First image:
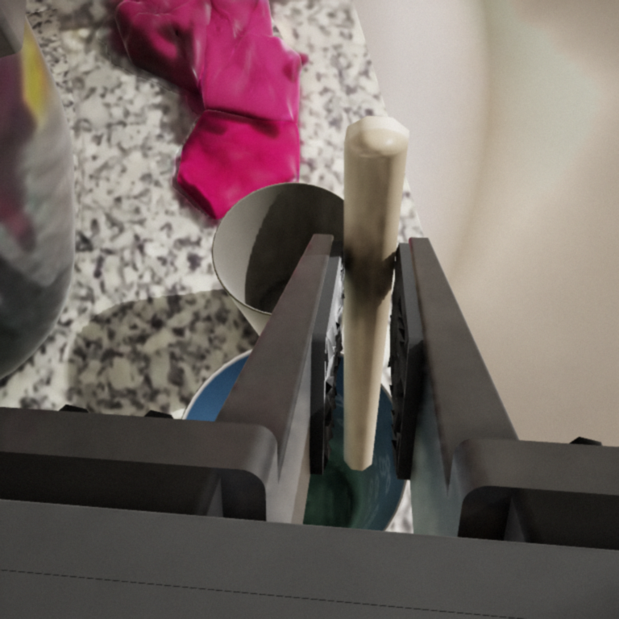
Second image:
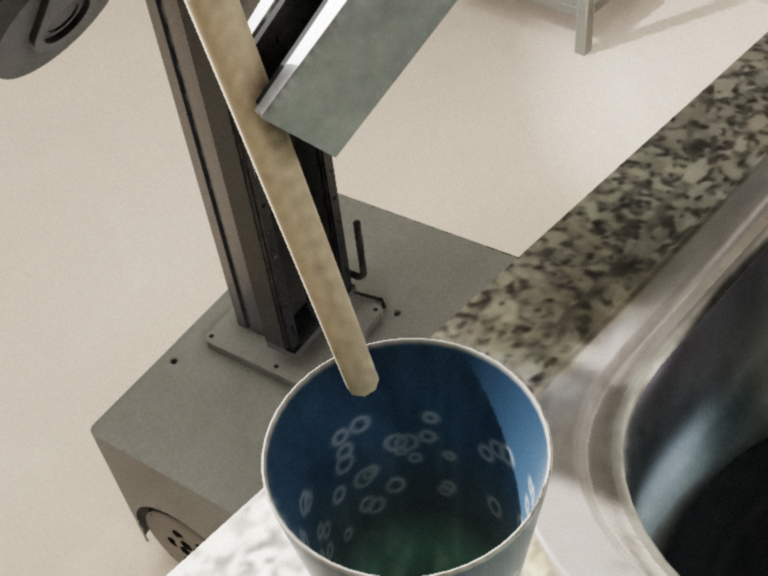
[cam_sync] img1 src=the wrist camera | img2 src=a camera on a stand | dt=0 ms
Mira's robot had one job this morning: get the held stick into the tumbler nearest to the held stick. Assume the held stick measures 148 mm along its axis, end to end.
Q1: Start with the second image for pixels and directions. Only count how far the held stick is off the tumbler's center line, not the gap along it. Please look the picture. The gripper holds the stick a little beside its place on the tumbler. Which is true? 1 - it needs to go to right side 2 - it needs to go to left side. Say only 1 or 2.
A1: 1
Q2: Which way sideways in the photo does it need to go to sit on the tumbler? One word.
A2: right
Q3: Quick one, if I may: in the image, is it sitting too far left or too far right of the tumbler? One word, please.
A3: left
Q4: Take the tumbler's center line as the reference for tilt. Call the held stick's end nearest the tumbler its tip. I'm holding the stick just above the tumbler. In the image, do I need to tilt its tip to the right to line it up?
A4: No
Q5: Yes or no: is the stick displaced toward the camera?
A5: No
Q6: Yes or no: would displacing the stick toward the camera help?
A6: Yes
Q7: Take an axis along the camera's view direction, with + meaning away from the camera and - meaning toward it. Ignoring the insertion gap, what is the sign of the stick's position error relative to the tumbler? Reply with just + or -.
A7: +
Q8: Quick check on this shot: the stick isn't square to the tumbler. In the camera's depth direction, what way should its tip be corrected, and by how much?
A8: Toward the camera, 4°
